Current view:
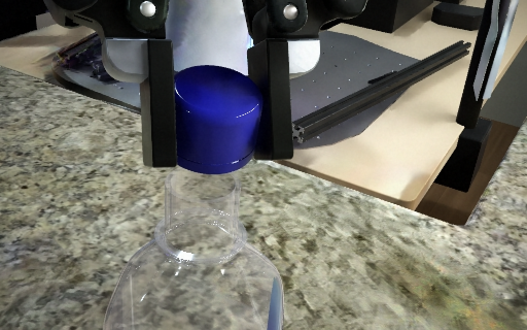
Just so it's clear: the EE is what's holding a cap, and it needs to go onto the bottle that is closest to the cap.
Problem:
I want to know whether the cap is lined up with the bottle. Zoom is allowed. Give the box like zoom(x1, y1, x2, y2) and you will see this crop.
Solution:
zoom(90, 70, 280, 260)
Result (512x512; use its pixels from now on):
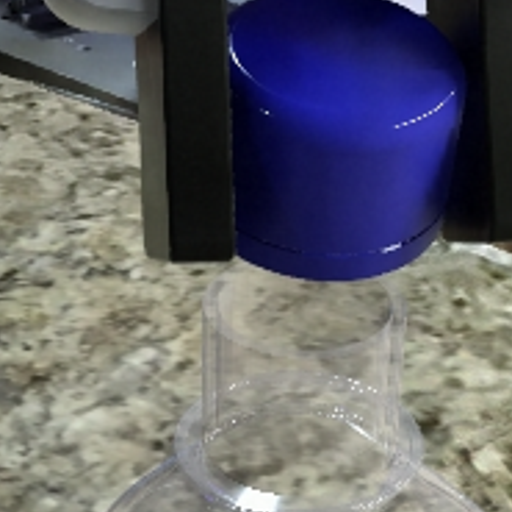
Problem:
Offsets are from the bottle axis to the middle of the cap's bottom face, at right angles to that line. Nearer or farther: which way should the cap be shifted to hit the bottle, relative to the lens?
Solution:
Nearer
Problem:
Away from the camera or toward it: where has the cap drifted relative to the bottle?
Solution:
Away from it
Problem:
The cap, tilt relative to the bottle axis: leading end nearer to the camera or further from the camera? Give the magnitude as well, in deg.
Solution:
Further, 12°
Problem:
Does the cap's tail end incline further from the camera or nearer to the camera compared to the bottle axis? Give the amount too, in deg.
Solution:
Nearer, 12°
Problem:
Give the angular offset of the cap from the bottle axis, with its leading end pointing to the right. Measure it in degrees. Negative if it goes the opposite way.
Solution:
-4
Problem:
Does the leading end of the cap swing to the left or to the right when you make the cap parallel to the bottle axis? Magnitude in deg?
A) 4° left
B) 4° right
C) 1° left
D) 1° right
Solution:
B
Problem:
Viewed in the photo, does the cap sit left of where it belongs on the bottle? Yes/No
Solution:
No
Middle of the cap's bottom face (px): [318, 197]
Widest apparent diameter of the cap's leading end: 254 px
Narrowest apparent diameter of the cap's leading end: 160 px
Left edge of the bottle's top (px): [201, 298]
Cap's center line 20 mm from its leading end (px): [336, 63]
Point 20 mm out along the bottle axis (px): [311, 157]
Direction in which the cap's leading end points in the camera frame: [-0.16, 0.75, 0.64]
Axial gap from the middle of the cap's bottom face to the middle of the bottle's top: 12.4 mm
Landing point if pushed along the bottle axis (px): [314, 284]
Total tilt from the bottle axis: 12°
